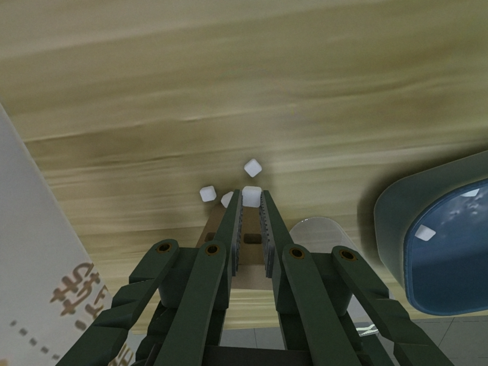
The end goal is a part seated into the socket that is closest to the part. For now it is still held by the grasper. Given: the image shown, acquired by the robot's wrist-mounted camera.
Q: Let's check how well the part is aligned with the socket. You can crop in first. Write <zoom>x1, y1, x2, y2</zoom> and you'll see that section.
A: <zoom>210, 170, 310, 270</zoom>
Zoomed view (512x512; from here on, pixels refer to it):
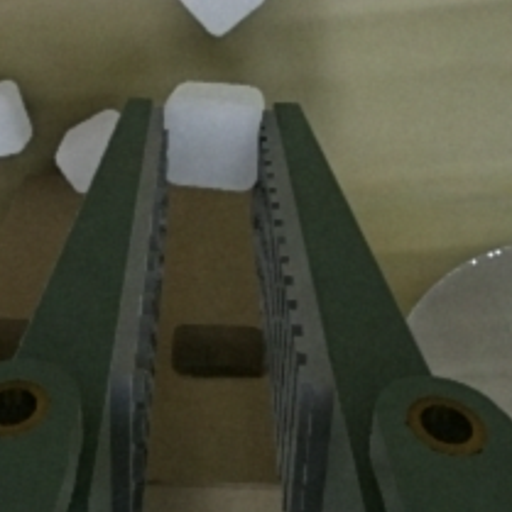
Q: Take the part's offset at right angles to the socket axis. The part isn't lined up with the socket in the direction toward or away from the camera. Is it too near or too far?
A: Too far
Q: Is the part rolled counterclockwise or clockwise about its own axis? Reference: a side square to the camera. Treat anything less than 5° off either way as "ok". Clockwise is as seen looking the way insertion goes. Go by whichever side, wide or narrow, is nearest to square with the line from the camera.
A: Clockwise
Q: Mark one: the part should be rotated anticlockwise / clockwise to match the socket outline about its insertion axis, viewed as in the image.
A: anticlockwise
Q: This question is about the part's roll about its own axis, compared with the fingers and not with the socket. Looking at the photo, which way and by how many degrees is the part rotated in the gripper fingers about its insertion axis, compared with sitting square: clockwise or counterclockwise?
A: clockwise, 9°
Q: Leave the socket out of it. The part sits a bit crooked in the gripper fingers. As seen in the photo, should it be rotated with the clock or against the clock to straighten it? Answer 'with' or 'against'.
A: against
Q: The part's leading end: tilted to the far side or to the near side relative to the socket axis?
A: Near side
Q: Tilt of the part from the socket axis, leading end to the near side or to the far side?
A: Near side
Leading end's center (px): (212, 177)
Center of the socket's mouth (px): (219, 350)
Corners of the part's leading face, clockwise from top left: (175, 160), (260, 168), (253, 196), (161, 187)
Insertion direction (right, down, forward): [-0.01, 0.94, 0.34]
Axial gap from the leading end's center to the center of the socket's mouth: 31.7 mm
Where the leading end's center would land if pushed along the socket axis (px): (208, 324)
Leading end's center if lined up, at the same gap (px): (224, 197)
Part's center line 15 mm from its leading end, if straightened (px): (214, 99)
